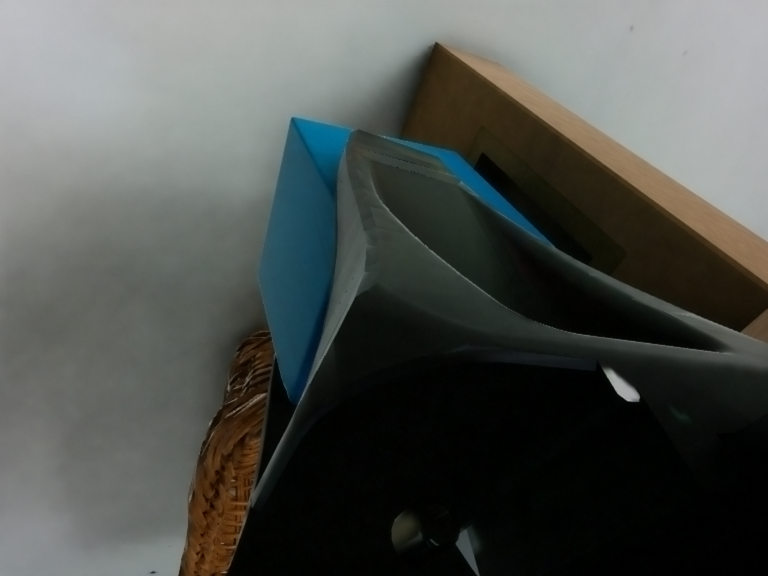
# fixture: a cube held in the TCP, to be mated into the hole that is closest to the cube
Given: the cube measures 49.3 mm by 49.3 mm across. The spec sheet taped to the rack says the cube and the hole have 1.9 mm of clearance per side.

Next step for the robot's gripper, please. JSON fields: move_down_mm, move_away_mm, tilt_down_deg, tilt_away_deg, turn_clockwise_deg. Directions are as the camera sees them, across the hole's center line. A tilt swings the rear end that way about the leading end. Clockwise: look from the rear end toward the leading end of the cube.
{"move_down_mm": 0.1, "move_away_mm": 4.8, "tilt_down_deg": 1, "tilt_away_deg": -1, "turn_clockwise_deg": 2}

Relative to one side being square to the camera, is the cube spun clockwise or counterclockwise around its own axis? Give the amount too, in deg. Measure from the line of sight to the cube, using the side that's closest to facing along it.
Clockwise, 35.2°
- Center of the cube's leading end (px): [459, 269]
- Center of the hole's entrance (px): [484, 271]
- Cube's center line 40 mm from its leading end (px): [326, 260]
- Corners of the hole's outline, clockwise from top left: [482, 151], [593, 257], [487, 394], [417, 279]
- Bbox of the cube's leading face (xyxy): [398, 151, 558, 394]
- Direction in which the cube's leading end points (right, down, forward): [0.88, 0.04, 0.47]
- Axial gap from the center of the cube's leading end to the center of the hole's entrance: 14 mm
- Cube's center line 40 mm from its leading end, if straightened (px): [327, 263]
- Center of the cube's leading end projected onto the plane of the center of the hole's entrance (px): [495, 271]
